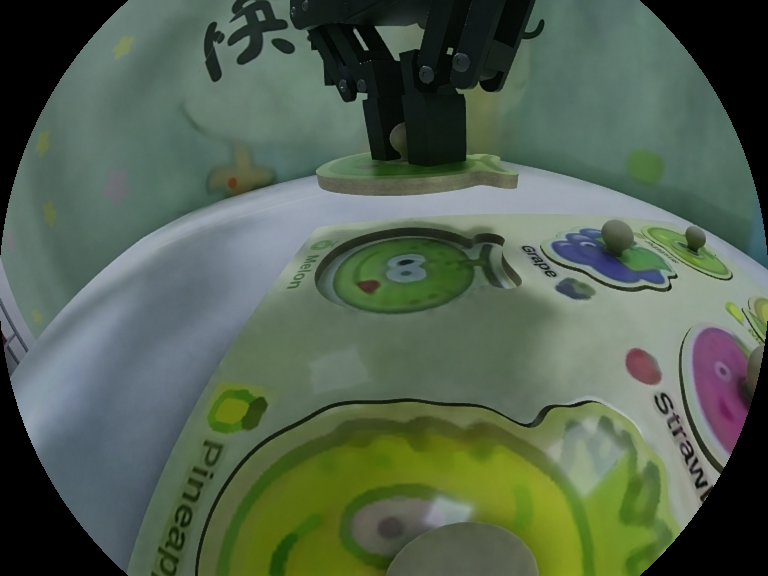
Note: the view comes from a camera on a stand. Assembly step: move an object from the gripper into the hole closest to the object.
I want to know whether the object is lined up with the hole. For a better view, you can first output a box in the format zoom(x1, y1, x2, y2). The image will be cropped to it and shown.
zoom(170, 80, 540, 450)
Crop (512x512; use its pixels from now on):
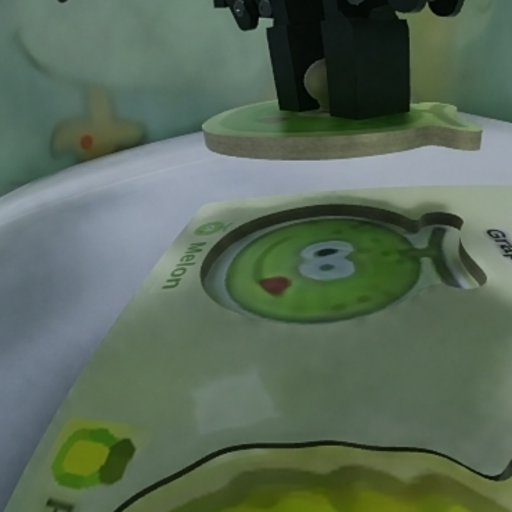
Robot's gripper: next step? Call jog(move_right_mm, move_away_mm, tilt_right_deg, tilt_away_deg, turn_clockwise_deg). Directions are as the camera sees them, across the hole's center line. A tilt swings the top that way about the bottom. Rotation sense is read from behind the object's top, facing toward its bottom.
jog(-1.7, -12.3, -3, 4, 0)
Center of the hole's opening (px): [347, 243]
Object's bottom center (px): [348, 125]
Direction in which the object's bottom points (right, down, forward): [0.07, 0.80, 0.59]
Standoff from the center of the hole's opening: 24.0 mm
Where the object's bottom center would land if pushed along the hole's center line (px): [354, 222]
